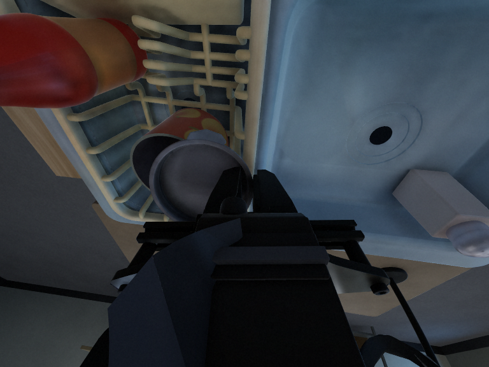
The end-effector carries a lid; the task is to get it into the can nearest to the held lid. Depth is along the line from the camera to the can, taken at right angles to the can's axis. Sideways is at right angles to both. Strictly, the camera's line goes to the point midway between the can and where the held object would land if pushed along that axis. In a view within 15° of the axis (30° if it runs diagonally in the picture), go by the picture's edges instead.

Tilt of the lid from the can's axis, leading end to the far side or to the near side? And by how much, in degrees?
15° to the far side
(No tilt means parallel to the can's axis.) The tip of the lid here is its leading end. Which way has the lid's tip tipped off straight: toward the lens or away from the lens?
Away from the lens, by 15°.
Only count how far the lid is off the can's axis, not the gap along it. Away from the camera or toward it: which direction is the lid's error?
Toward the camera.
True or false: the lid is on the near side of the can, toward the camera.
True
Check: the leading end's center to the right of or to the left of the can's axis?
Right
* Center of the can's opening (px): [174, 174]
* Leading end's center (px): [204, 184]
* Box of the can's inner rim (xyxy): [132, 135, 214, 203]
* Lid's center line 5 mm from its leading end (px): [203, 187]
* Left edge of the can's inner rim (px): [133, 152]
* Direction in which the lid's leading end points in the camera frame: [-0.03, -0.44, 0.90]
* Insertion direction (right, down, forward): [0.11, -0.63, 0.77]
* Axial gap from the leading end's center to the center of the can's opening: 9.8 mm
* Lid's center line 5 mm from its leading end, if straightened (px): [202, 189]
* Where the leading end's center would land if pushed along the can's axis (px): [208, 175]
